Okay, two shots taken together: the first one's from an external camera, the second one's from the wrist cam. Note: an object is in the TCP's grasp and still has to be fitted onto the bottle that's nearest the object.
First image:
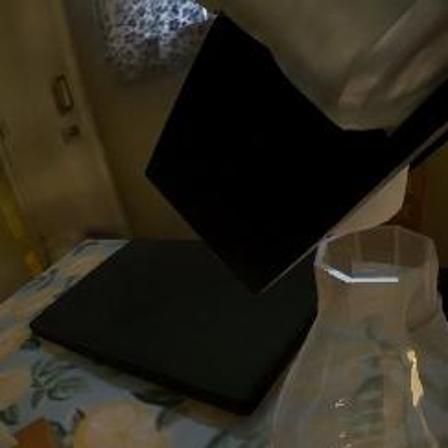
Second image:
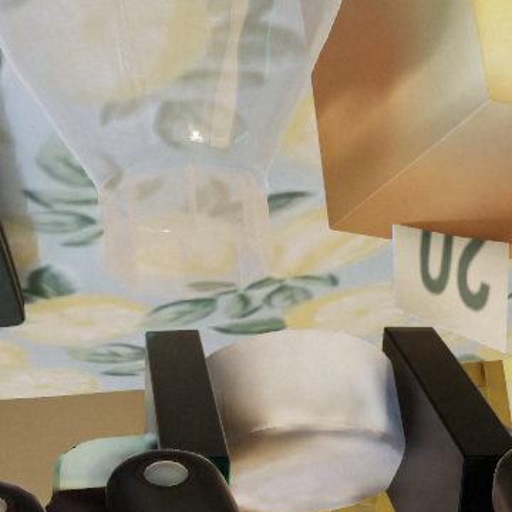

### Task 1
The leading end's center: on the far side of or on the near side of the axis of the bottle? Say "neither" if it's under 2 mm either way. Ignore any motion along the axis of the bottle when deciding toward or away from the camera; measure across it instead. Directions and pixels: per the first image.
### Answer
near side
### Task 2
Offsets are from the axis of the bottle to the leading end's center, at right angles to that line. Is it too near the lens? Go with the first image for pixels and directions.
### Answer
Yes
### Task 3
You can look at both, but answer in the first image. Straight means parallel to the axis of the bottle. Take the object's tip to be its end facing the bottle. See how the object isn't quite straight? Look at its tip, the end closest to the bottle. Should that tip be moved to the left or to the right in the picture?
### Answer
Right
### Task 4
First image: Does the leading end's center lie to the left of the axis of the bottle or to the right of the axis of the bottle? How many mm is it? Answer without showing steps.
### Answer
10.6 mm left
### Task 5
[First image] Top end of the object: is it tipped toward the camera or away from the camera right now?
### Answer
toward
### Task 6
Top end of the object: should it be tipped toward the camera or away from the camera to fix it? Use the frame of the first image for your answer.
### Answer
away
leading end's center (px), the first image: [305, 193]
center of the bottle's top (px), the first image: [376, 250]
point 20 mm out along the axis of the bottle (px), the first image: [369, 142]
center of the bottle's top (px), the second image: [189, 267]
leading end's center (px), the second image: [289, 379]
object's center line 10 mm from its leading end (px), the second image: [297, 446]
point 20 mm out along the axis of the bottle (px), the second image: [202, 407]
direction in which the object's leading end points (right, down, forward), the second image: [-0.01, -0.81, 0.58]
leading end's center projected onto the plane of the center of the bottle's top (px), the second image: [276, 277]
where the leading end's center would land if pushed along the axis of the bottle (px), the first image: [317, 279]
